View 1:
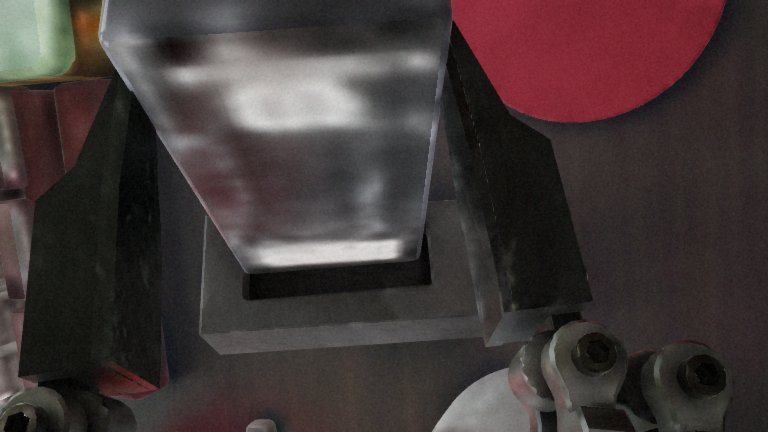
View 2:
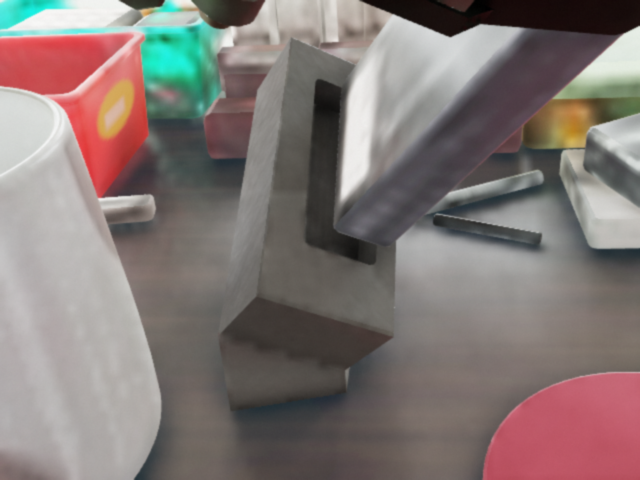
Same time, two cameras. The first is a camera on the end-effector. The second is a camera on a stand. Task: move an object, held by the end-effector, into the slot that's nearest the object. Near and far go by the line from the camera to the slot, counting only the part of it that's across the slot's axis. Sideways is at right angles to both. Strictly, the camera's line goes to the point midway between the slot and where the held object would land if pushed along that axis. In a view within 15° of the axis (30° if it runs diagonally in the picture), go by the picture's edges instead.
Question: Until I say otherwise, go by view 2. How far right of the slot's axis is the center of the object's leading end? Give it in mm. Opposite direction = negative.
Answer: 3.2
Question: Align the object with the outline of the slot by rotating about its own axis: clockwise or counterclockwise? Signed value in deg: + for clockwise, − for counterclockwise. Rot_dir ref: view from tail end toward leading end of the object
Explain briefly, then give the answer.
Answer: Across its leading end, its midline runs from (334, 154) to (388, 174)
Matched to the slot, that would run from (334, 154) to (388, 174)
So it's rolled about 0°
Answer: 0
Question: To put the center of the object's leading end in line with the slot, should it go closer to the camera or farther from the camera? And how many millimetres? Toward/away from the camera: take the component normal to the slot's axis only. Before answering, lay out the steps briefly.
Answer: View 2: leading end at (361, 164), slot at (344, 166)
View 1: leading end at (332, 243), slot at (337, 258)
Let g be the gap along the axis, d the offset away from view 2's camera, and s the offset to the right in view 2
s ≈ 3.2 mm
In view 2 it looks 3.9 mm out along the axis: 0.7 g + 0.71 d - 0.01 s = 3.9
In view 1 it looks -0.7 mm across the axis (right is positive): -0.79 d + 0.62 s = -0.7
Solving: g = 2.2 mm, d = 3.4 mm
Answer: Closer, 3.4 mm
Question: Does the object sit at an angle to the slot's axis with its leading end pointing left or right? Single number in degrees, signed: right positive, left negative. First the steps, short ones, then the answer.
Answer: Leading end at (361, 164)
50 mm back along its center line: (461, 50)
If it were straight, that would be at (465, 51)
The difference has a component of 3.9 px left
At about 4.26 px/mm, that's 3.9 / 4.26 = 0.9 mm
Its tail end leans asin(0.9 / 50) = 1° that way, so its leading end points right
Answer: 1
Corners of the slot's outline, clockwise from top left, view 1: (243, 230), (428, 219), (435, 287), (242, 300)
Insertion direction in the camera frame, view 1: [0.01, 0.42, 0.91]
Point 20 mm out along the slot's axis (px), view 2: (379, 127)
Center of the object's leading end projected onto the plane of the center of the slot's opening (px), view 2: (358, 168)
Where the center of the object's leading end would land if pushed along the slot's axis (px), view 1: (332, 245)
